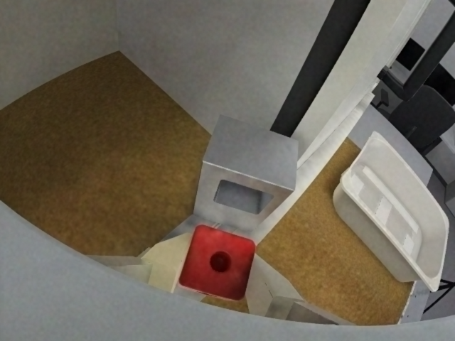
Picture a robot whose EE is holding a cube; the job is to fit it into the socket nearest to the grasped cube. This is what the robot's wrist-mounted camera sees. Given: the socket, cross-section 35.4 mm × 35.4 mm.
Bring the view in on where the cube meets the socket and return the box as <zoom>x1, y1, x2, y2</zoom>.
<zoom>130, 120, 320, 310</zoom>
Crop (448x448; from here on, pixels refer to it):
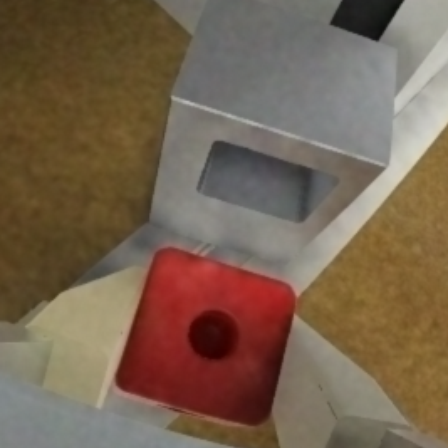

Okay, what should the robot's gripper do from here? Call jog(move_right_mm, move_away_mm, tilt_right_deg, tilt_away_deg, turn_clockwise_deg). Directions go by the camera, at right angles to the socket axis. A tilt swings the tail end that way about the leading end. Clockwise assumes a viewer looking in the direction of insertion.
jog(5.9, 3.9, 0, 1, -2)

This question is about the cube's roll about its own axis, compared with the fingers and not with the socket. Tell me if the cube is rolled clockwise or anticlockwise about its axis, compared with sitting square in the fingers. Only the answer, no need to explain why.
clockwise

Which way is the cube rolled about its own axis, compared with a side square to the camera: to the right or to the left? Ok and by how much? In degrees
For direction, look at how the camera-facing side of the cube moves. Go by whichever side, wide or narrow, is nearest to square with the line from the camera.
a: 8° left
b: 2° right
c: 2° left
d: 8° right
d

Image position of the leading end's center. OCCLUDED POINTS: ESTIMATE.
[216, 280]

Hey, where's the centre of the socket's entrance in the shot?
[262, 186]

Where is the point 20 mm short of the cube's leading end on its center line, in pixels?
[196, 354]

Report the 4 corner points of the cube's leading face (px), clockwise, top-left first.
[161, 239], [301, 283], [259, 311], [146, 275]

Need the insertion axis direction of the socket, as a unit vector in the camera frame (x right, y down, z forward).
[0.23, -0.80, 0.55]

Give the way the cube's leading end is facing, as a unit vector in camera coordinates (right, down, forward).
[0.24, -0.80, 0.55]

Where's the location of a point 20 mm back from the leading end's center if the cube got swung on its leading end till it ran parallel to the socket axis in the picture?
[196, 354]

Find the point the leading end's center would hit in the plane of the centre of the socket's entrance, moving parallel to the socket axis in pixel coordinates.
[244, 175]
